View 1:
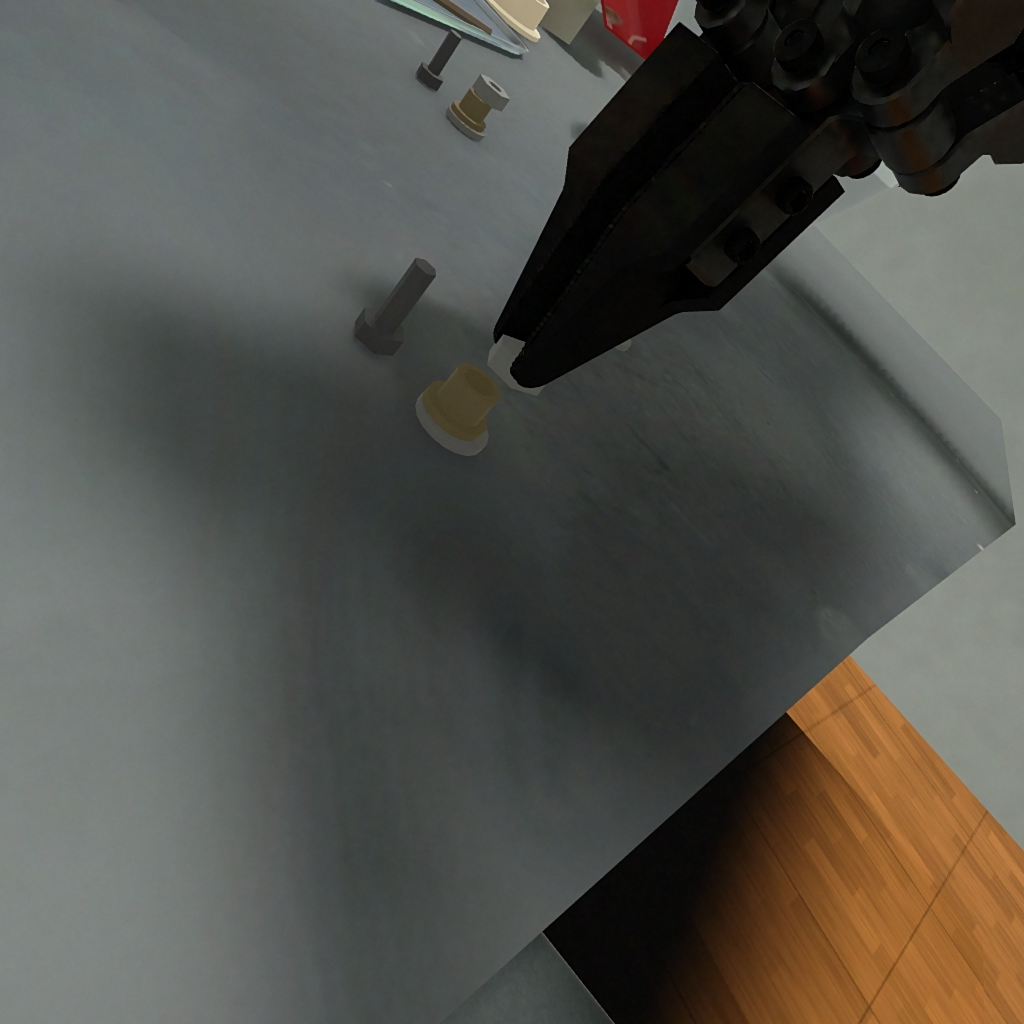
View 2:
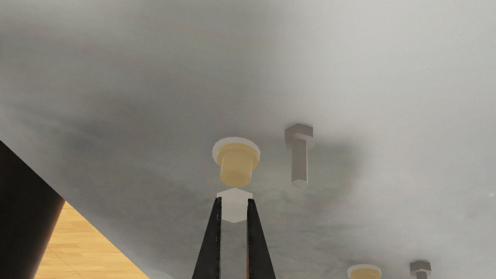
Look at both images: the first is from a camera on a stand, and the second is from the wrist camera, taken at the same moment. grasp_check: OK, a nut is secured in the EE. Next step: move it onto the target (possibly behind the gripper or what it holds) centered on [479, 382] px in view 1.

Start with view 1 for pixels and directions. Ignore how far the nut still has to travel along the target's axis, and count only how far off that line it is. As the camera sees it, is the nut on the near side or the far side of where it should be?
the far side
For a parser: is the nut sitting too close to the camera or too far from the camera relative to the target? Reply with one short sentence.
It is too far from the camera.
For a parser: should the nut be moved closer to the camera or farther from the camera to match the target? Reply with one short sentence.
It should be moved closer to the camera.
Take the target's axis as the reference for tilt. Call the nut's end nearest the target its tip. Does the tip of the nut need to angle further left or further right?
Further left
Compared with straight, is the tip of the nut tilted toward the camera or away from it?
The tip is tilted 3° toward the camera.
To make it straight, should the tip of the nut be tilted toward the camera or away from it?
The tip should be tilted 3° away from the camera.
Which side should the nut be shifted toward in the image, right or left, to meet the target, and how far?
Left, 3.6 mm
